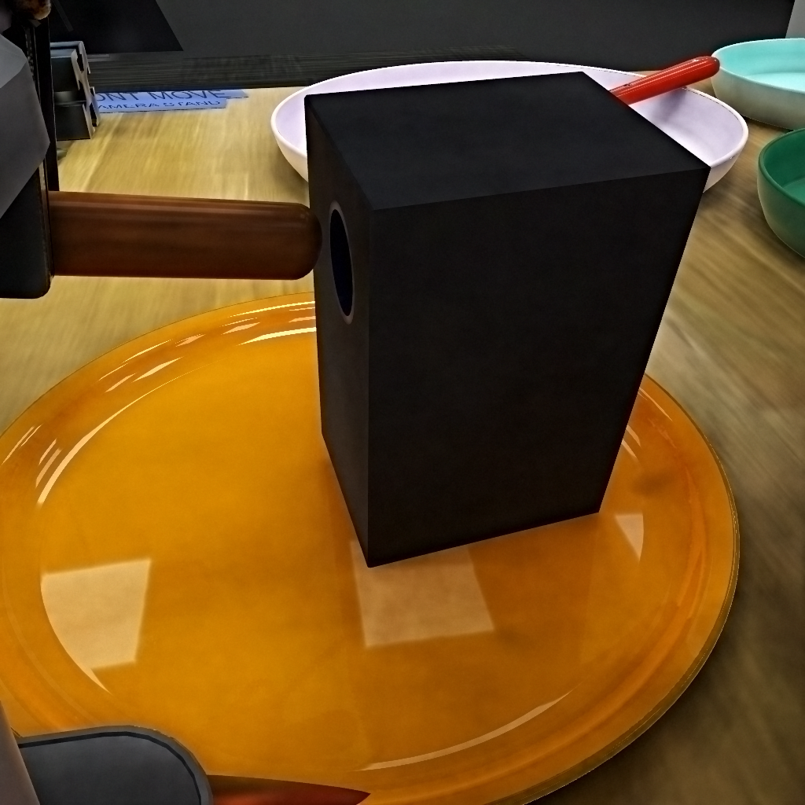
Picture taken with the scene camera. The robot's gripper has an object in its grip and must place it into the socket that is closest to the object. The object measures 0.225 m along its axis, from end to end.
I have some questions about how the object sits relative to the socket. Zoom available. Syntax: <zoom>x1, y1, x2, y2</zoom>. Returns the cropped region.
<zoom>0, 0, 470, 470</zoom>
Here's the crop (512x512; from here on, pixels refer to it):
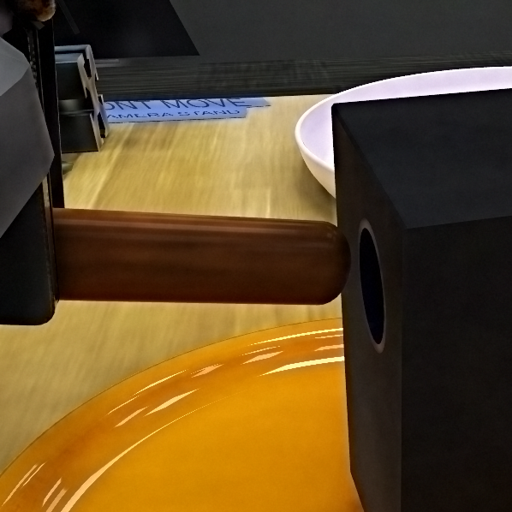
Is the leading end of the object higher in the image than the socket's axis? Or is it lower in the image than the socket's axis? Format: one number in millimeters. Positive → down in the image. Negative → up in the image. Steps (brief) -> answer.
Leading end at [350, 264], socket at [371, 287]
Gap along the axis ≈ 3.4 mm
Pushed straight in, it lands at [371, 261]
Its miss has a component of 25.5 px up in the image
Scale that way ≈ 6.33 px/mm
Offset = 25.5 / 6.33 = 4.0 mm
So: -4.0
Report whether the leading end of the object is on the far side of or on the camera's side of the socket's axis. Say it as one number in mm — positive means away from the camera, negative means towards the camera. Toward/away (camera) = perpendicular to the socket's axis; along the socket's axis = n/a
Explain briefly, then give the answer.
Leading end at [350, 264], socket at [371, 287]
Gap along the axis ≈ 3.4 mm
Pushed straight in, it lands at [371, 261]
Its miss has a component of 4.0 px towards the camera
Scale that way ≈ 1.26 px/mm
Offset = 4.0 / 1.26 = 3.2 mm
So: -3.2
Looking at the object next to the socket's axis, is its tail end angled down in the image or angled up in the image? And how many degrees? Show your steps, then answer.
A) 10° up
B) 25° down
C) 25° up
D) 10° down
Leading end at [350, 264]
30 mm back along its center line: [149, 255]
If it were straight, that would be at [153, 291]
The difference has a component of 35.7 px up in the image
At about 6.98 px/mm, that's 35.7 / 6.98 = 5.1 mm
Its tail end leans asin(5.1 / 30) = 10° that way, so its leading end points down in the image
So: A
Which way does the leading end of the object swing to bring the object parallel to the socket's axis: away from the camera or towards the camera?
towards
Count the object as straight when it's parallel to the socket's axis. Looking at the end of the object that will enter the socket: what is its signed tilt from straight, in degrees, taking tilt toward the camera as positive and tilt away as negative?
-2°
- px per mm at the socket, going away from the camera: 1.2
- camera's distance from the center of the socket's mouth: 13.9 cm
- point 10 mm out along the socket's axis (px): [310, 296]
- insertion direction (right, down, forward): [0.95, -0.18, 0.25]
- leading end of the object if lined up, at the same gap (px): [350, 290]
